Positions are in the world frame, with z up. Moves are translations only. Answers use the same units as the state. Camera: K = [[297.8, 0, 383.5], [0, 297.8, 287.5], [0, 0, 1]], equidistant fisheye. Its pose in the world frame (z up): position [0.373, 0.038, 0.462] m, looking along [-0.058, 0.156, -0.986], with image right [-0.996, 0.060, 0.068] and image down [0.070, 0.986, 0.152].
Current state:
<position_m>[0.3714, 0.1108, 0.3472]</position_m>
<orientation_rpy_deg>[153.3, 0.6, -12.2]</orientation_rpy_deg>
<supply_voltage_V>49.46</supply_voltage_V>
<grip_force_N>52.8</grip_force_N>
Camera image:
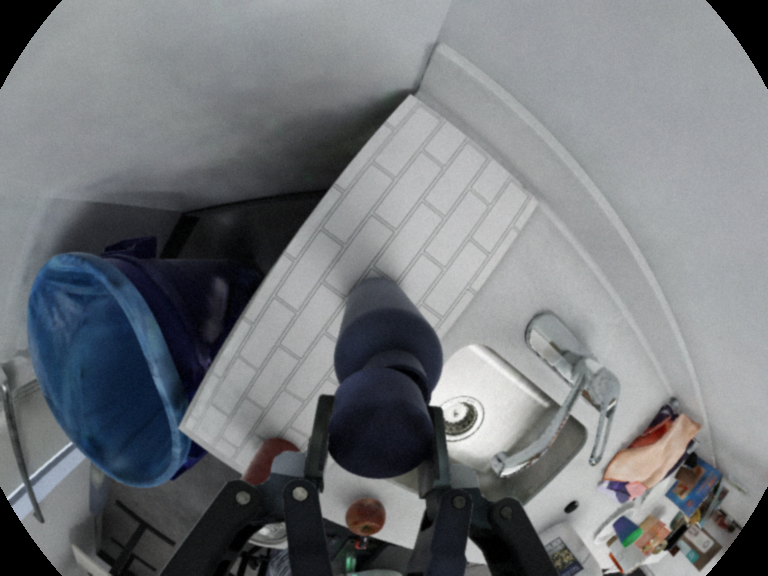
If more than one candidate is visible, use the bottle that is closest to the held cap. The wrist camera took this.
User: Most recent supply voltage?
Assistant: 49.46 V
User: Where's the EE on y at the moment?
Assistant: 0.1108 m
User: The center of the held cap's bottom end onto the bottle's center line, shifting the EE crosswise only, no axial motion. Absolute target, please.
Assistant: [0.3614, 0.1138, 0.3472]
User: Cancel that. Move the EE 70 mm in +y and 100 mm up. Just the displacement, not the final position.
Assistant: [0.0000, 0.0700, 0.1000]
